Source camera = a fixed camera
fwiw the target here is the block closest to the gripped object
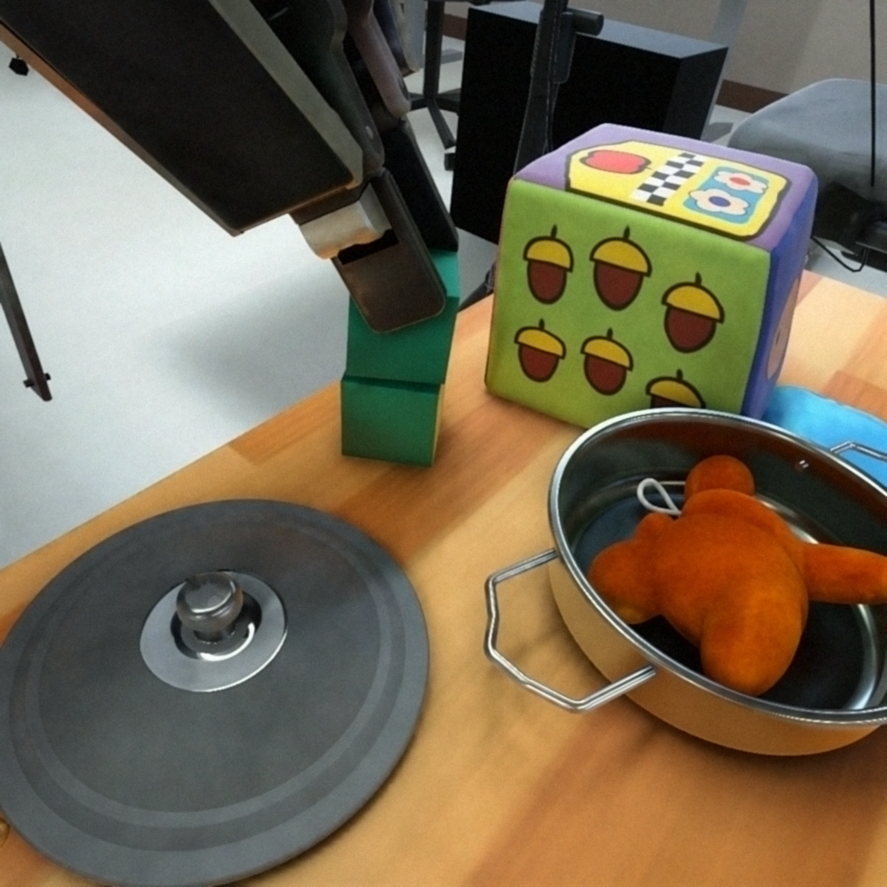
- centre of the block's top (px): x=397, y=360
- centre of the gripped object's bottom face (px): x=397, y=351
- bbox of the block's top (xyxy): [339, 329, 450, 395]
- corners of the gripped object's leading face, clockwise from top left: x=353, y=319, x=443, y=329, x=445, y=385, x=345, y=375
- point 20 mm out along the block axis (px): x=400, y=302
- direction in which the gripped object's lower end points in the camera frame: [-0.14, 0.73, 0.67]
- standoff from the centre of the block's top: 3.2 mm
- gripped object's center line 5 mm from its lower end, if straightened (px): x=397, y=337
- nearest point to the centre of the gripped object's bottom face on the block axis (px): x=398, y=352
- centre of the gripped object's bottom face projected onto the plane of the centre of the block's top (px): x=396, y=359

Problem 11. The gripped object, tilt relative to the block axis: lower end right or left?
left

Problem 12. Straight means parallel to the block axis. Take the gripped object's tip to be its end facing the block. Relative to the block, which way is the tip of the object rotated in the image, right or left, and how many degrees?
Left, 3.2 degrees

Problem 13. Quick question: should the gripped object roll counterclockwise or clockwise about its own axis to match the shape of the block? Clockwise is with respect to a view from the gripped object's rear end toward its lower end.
clockwise

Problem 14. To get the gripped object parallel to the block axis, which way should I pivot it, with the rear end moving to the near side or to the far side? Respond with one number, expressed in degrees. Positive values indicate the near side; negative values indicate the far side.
-1.8

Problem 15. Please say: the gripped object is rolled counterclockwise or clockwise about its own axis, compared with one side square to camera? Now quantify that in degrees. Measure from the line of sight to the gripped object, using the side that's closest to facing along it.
counterclockwise, 1.9°

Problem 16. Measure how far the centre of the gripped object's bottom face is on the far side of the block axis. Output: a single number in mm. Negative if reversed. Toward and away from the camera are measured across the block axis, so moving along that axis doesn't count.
0.5
